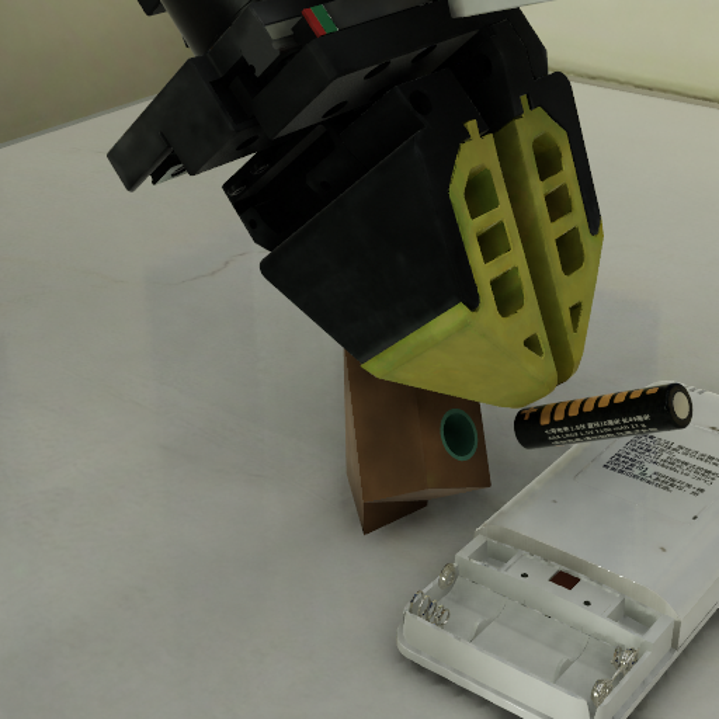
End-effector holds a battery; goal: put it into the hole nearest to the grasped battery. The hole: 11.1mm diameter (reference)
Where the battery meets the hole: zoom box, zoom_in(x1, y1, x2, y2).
zoom_in(380, 280, 660, 560)
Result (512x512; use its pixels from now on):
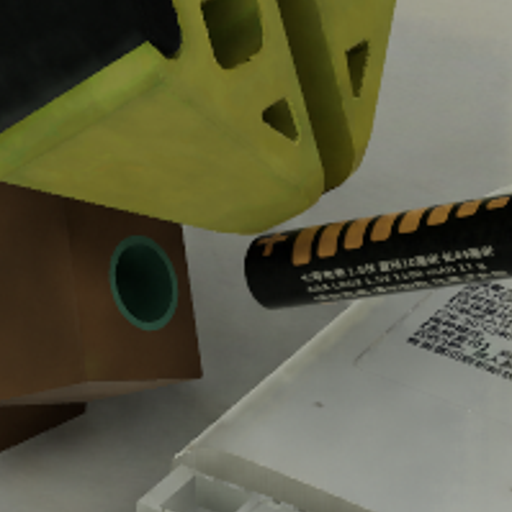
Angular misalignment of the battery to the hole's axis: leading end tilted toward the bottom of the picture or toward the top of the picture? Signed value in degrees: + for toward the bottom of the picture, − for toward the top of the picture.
-4
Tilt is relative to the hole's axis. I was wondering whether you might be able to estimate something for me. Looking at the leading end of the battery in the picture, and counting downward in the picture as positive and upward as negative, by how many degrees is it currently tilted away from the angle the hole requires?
-4°
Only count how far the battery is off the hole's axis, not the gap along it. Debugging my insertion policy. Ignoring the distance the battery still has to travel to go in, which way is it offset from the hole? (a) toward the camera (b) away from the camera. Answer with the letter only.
b
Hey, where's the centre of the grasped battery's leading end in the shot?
[260, 273]
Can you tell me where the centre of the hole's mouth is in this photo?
[144, 282]
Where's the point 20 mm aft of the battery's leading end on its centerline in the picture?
[382, 255]
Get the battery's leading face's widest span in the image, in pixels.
75 px
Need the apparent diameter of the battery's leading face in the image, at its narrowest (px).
48 px
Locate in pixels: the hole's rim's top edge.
[134, 243]
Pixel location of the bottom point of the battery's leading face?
[268, 310]
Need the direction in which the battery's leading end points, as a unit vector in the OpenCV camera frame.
[-0.67, 0.16, 0.72]
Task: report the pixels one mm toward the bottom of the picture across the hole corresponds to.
7.3
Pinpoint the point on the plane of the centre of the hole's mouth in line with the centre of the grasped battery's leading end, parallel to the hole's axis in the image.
[156, 299]
